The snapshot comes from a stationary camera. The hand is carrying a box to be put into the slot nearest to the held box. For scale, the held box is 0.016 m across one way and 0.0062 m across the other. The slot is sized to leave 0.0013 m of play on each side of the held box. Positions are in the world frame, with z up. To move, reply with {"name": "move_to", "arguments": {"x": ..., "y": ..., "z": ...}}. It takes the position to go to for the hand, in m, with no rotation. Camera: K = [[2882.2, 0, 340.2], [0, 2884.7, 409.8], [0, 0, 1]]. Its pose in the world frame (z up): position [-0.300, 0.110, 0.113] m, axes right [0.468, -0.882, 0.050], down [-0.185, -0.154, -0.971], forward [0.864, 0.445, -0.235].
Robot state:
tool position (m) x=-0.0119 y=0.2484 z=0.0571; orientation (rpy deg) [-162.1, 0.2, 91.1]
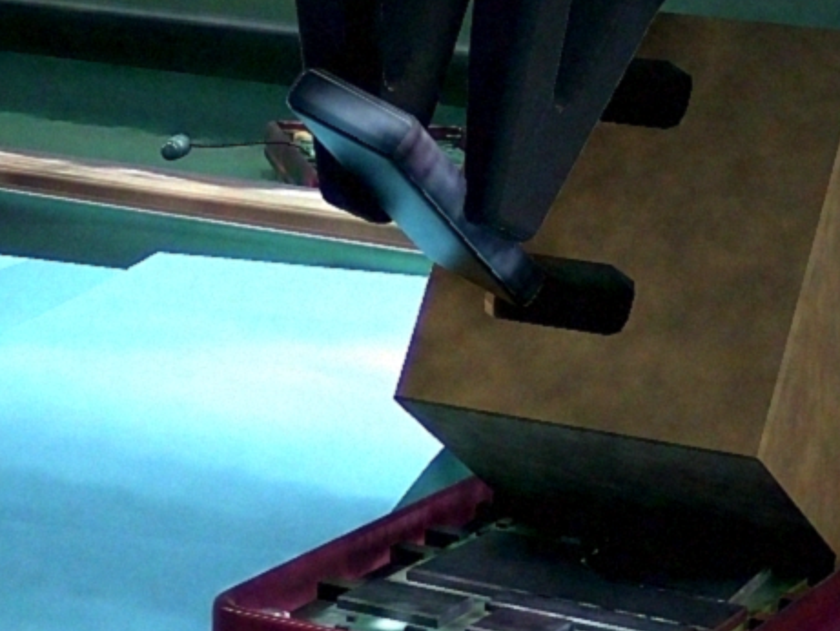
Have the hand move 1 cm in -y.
{"name": "move_to", "arguments": {"x": -0.0119, "y": 0.2384, "z": 0.0571}}
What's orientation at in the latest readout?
[-162.1, 0.2, 91.1]
